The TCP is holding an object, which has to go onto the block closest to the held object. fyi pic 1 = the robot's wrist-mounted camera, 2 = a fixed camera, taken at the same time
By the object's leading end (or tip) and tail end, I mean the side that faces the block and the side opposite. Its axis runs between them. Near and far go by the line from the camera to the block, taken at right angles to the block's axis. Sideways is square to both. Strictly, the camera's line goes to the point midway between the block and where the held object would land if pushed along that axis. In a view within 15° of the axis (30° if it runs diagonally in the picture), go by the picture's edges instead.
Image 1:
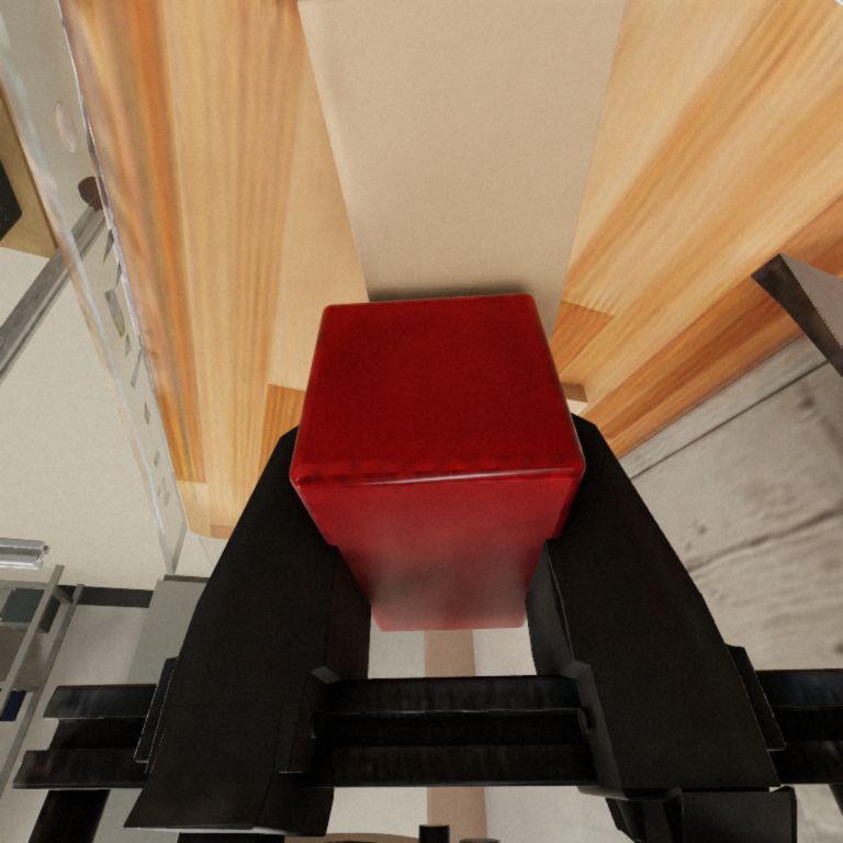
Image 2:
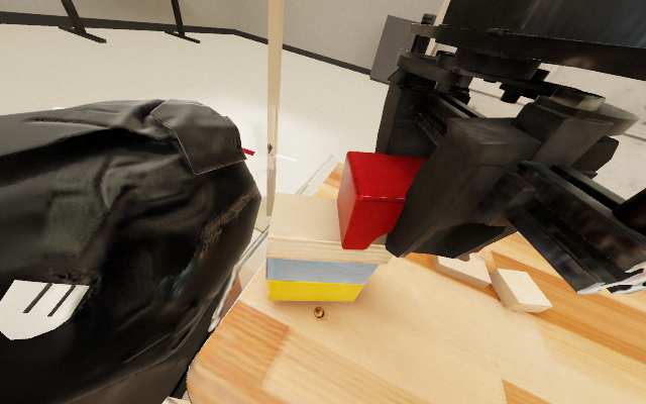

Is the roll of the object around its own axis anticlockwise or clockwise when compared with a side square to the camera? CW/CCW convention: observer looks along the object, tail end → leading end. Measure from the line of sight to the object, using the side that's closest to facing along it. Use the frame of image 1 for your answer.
anticlockwise

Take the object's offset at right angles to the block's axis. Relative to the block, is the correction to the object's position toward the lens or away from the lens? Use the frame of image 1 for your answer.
Toward the lens

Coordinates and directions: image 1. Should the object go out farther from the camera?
No

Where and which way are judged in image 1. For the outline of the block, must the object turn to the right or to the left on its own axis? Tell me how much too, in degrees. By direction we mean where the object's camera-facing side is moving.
0.6 deg left

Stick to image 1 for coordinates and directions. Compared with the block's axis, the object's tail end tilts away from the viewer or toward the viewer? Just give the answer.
toward

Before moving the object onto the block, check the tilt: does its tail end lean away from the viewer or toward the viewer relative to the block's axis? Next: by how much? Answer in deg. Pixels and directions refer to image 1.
5.1 deg toward

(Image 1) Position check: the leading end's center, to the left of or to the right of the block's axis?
left

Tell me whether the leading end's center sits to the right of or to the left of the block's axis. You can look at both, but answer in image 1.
left

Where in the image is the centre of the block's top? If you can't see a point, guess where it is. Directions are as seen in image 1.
(464, 274)

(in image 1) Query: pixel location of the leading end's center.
(437, 427)

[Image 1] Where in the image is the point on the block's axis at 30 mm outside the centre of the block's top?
(485, 463)

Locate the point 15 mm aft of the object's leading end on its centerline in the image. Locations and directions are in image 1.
(440, 495)

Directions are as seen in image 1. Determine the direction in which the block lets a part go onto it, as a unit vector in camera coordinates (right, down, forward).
[-0.02, -0.83, 0.56]

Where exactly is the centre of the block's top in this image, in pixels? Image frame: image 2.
(334, 217)

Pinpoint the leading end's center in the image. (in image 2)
(400, 225)

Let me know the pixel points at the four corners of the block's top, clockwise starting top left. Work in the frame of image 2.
(275, 191), (383, 203), (400, 247), (266, 237)

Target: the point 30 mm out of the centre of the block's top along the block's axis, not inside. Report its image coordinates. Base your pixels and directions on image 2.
(351, 166)

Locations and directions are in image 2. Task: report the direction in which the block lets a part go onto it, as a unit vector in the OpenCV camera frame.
[-0.19, 0.72, 0.66]

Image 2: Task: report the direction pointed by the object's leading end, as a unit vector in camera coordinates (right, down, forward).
[-0.10, 0.73, 0.68]

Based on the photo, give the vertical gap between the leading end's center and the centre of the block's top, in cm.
0.5

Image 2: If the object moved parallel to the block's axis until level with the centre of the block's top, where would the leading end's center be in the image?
(396, 232)

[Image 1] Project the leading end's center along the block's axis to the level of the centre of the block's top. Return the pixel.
(436, 406)

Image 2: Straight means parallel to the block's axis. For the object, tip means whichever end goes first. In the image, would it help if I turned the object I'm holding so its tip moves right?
No

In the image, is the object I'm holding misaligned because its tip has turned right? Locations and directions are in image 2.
Yes
